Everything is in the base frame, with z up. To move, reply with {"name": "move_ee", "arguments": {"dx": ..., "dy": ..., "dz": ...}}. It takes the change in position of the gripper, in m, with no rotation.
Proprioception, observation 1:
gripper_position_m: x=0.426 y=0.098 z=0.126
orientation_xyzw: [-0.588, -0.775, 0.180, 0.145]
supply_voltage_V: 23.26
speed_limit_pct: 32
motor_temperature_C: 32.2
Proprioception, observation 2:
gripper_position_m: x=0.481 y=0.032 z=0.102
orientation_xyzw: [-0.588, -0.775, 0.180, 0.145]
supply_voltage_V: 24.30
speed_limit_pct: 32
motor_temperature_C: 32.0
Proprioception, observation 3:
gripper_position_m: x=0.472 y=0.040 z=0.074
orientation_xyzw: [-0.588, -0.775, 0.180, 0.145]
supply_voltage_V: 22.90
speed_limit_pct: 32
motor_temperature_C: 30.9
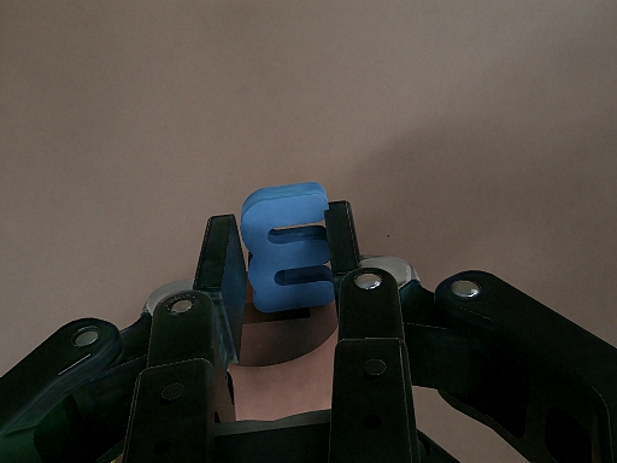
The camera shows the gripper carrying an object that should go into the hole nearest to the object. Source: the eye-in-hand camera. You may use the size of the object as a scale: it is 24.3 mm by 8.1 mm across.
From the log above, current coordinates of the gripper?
x=0.472 y=0.040 z=0.074
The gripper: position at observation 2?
x=0.481 y=0.032 z=0.102
